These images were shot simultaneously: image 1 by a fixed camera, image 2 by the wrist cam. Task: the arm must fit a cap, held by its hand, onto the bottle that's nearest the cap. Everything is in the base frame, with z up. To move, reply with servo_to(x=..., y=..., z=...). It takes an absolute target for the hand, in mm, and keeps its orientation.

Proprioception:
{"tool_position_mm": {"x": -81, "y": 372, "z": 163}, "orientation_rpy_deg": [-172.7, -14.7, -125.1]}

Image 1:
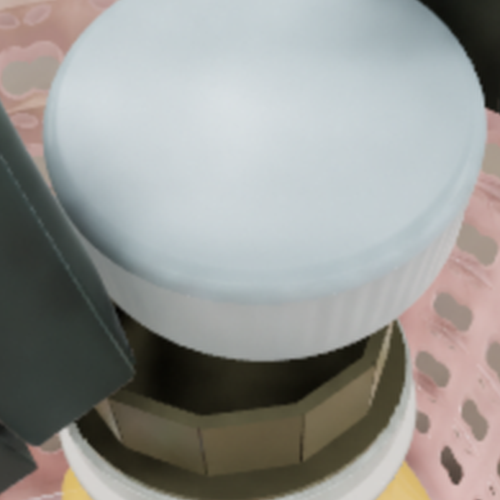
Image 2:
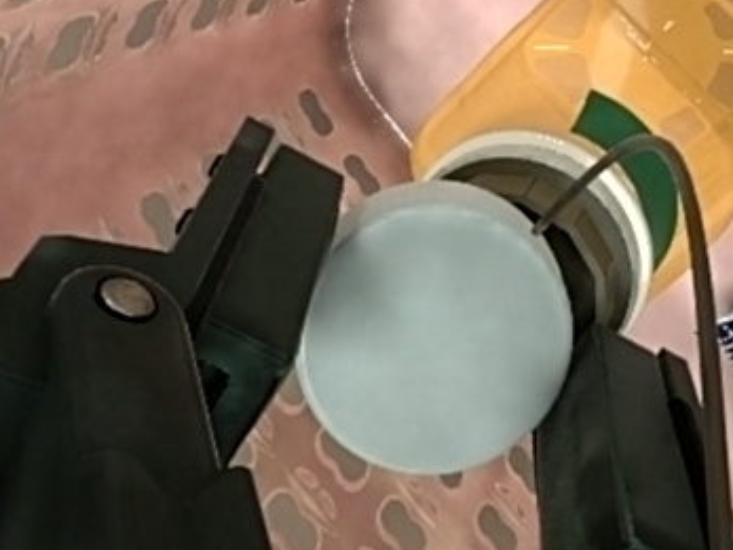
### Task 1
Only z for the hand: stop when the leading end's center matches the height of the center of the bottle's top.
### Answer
servo_to(x=-81, y=372, z=153)
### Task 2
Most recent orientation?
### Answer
[-172.7, -14.7, -125.1]
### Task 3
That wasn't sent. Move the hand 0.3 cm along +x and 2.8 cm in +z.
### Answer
servo_to(x=-78, y=372, z=191)
